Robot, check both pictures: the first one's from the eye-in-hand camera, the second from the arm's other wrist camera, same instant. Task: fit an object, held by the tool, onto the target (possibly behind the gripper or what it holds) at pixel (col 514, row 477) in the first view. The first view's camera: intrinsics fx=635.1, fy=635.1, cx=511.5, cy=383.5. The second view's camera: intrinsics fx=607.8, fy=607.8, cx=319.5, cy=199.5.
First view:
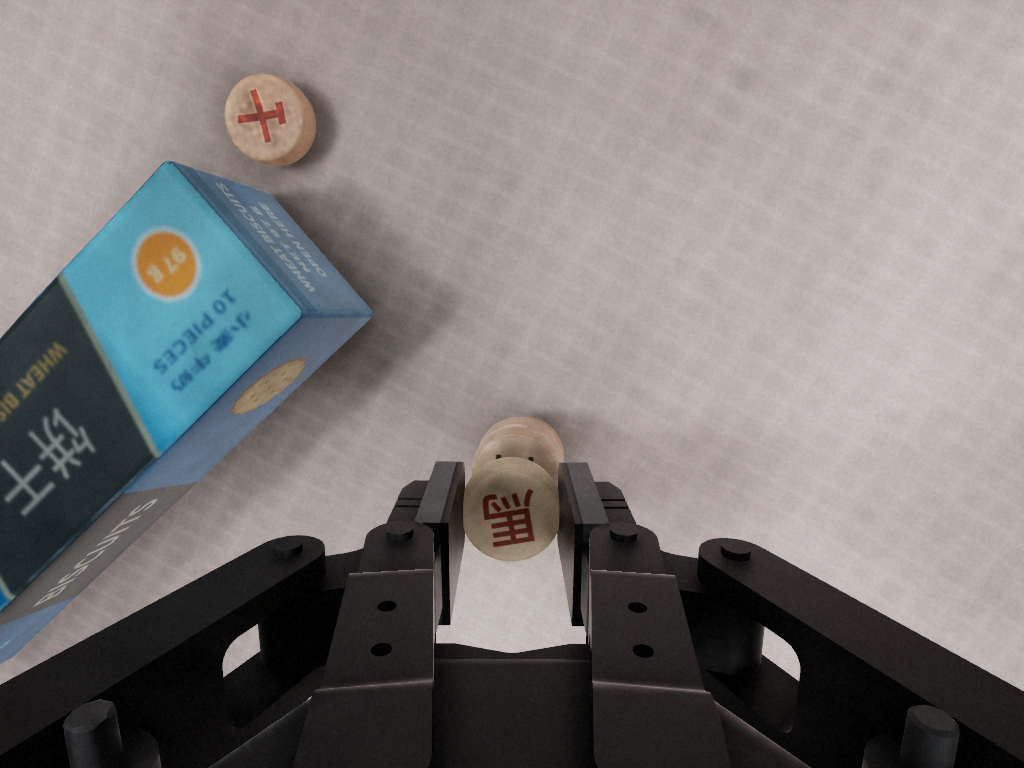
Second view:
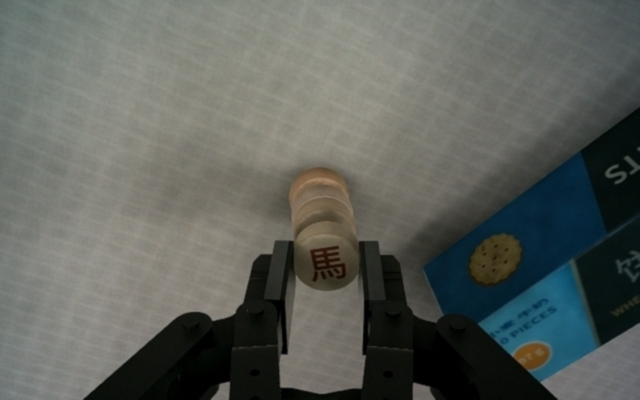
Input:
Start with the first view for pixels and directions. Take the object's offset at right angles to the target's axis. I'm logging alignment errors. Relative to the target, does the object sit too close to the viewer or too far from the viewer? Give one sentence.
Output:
It sits too far from the viewer.

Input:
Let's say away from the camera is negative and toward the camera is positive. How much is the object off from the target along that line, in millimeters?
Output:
-2.2 mm

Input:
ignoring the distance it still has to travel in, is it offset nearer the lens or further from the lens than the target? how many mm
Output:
further from the lens, 2.2 mm

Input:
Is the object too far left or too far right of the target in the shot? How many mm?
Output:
Right, 0.9 mm

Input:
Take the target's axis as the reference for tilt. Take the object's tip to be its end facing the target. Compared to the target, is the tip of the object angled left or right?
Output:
Left.

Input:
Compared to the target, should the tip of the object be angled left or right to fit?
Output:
Right.

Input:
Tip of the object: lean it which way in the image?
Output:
Right
